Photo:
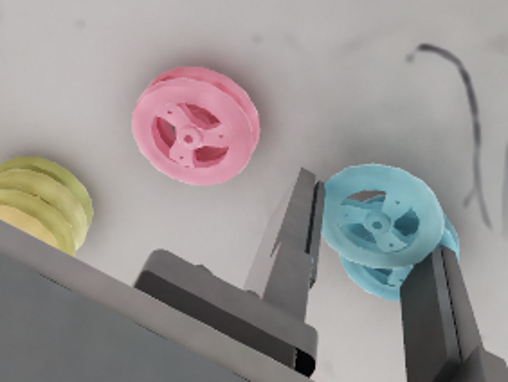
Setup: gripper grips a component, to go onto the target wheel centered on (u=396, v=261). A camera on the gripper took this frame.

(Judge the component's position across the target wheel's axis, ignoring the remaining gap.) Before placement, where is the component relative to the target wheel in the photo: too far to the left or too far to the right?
It's too far to the left.

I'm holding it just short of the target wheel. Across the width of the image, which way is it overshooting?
To the left.

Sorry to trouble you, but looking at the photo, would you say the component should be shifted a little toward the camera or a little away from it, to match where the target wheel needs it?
away

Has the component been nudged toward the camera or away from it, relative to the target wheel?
Toward it

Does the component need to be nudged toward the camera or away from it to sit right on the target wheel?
Away from it
